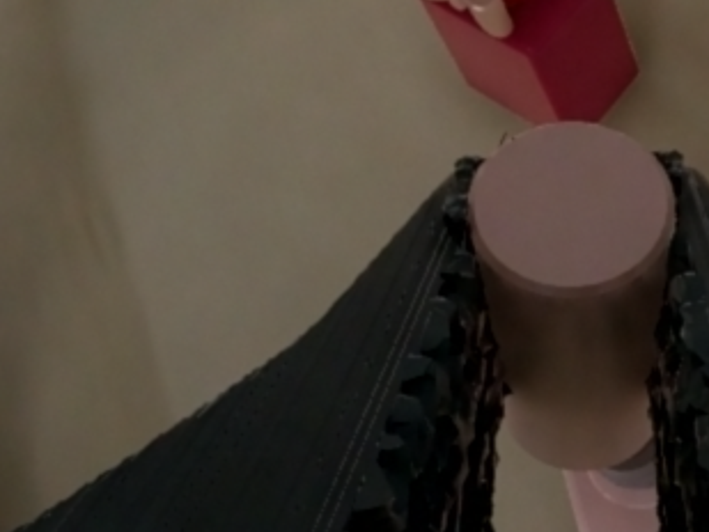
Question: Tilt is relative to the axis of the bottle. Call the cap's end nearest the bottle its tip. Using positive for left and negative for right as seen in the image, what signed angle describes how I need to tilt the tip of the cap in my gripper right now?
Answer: -13°
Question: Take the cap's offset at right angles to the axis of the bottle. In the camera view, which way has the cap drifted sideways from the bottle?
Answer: To the left
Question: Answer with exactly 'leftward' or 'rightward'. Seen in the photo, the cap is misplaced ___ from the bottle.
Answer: leftward
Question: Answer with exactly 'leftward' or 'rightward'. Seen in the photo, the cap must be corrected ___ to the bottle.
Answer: rightward
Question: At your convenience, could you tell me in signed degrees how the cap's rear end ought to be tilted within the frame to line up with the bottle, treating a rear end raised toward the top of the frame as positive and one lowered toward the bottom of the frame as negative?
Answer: -2°
